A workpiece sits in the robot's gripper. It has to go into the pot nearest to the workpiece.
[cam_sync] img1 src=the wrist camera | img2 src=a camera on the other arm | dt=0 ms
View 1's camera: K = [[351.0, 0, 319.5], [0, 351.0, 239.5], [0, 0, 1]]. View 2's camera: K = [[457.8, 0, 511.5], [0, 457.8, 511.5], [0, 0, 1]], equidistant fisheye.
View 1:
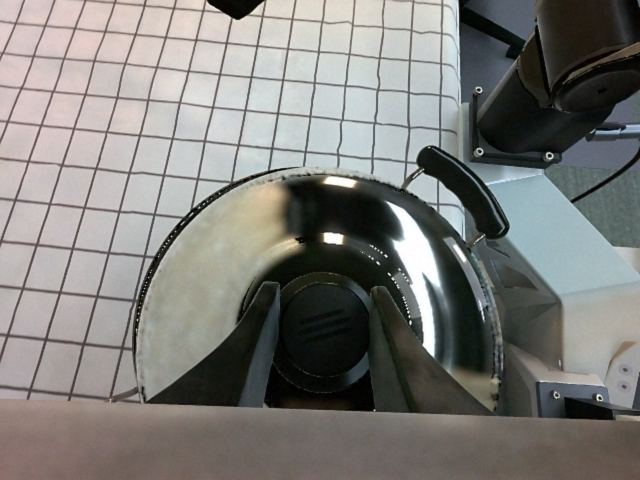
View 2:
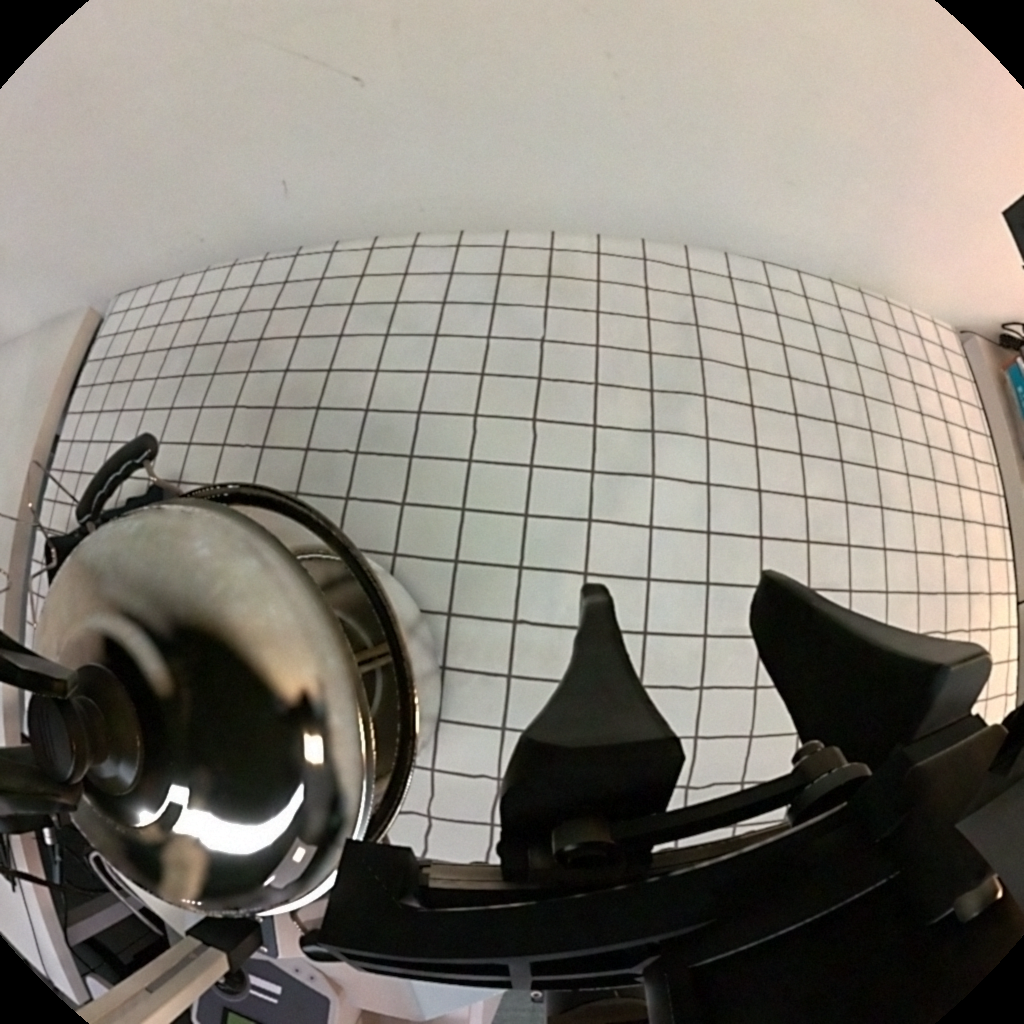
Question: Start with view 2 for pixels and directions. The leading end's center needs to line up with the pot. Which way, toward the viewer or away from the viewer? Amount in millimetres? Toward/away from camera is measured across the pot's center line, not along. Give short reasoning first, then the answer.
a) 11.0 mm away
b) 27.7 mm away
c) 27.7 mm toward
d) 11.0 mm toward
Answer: Leading end at x=171, y=717, pot at x=212, y=692
Gap along the axis ≈ 25.3 mm
Pushed straight in, it lands at x=202, y=711
Its miss has a component of 14.8 px away from the viewer
Scale that way ≈ 1.34 px/mm
Offset = 14.8 / 1.34 = 11.0 mm
Answer: d
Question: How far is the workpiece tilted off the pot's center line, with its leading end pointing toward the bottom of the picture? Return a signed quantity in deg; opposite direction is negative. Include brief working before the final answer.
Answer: Leading end at x=171, y=717
50 mm back along its center line: x=97, y=729
If it were straight, that would be at x=95, y=728
The difference has a component of 1.5 px toward the bottom of the picture
At about 2.49 px/mm, that's 1.5 / 2.49 = 0.6 mm
Its back end leans asin(0.6 / 50) = 1° that way, so its leading end points toward the top of the picture
Answer: -1
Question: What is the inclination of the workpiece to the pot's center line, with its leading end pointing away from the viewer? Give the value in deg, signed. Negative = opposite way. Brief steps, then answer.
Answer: Leading end at x=171, y=717
50 mm back along its center line: x=97, y=729
If it were straight, that would be at x=95, y=728
The difference has a component of 1.1 px toward the viewer
At about 1.25 px/mm, that's 1.1 / 1.25 = 0.9 mm
Its back end leans asin(0.9 / 50) = 1° that way, so its leading end points away from the viewer
Answer: +1
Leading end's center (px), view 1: x=320, y=331
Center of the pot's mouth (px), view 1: x=302, y=319
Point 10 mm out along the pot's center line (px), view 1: x=301, y=318
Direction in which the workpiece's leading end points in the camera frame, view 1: [-0.02, 0.28, 0.96]
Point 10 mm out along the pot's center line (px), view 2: x=201, y=693
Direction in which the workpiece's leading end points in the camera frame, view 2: [0.01, 0.25, 0.97]
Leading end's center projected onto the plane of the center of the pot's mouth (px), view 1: x=320, y=331
